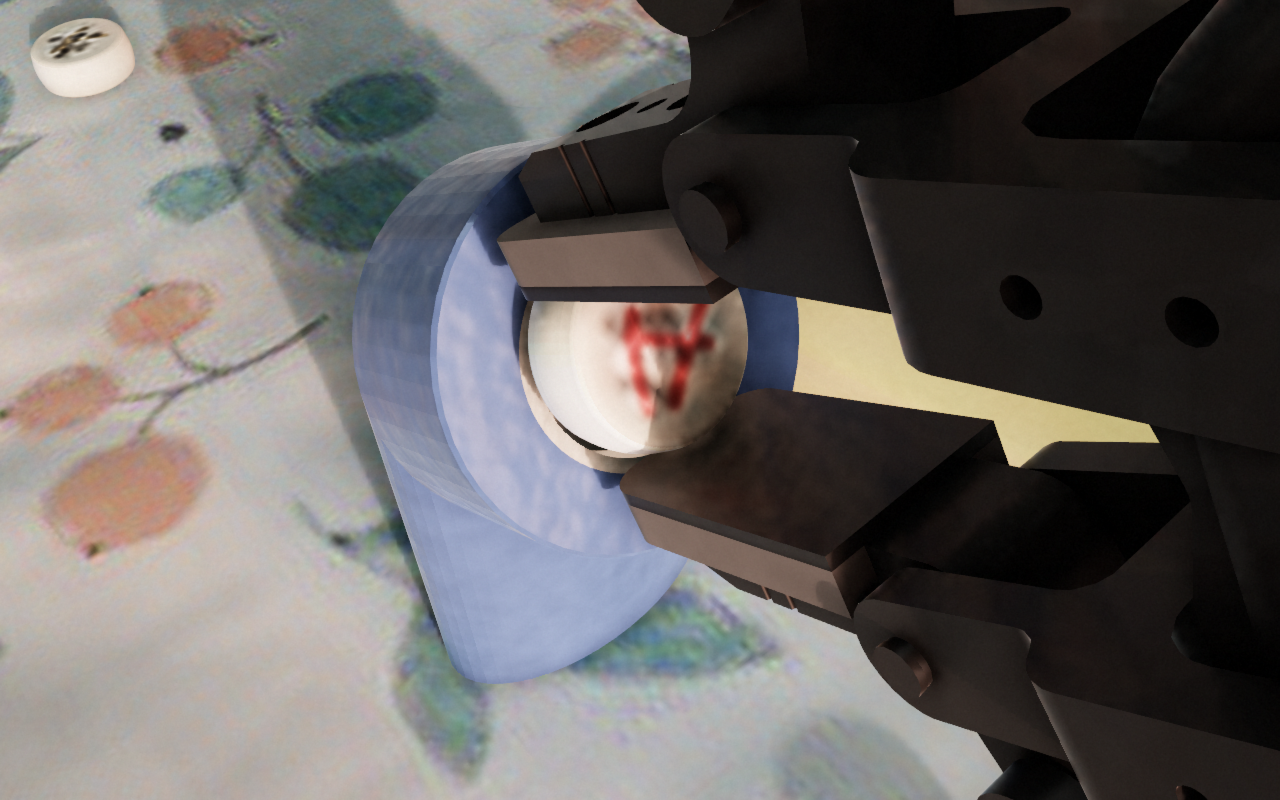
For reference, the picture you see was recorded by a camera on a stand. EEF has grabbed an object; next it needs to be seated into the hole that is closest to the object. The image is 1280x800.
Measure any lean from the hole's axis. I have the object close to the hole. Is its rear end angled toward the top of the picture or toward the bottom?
Top
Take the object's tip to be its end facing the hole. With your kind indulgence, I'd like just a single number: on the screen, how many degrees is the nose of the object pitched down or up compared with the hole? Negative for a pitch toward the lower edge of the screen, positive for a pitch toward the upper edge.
-5°
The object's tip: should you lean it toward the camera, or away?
away
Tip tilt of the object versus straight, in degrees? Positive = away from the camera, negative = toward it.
-5°
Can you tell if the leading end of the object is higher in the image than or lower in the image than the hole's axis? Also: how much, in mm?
0 mm
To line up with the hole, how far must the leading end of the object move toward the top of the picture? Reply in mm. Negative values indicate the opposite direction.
0
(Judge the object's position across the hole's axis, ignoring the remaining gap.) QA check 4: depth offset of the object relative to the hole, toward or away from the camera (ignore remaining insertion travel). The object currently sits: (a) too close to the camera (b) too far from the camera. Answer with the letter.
a
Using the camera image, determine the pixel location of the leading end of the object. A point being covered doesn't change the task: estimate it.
(613, 340)
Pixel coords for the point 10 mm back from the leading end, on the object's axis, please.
(668, 340)
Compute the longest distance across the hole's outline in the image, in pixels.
223 px
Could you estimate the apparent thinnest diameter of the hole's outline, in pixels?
190 px
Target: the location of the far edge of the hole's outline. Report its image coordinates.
(723, 359)
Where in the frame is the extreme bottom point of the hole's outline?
(618, 457)
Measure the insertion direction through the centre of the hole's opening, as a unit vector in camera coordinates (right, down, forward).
[-0.52, -0.11, 0.84]
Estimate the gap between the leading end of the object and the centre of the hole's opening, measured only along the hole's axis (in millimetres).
3 mm
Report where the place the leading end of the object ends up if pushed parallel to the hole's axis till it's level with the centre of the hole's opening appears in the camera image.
(599, 338)
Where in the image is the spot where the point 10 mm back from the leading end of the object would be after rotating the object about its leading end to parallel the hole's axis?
(661, 347)
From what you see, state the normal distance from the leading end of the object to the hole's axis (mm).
5 mm
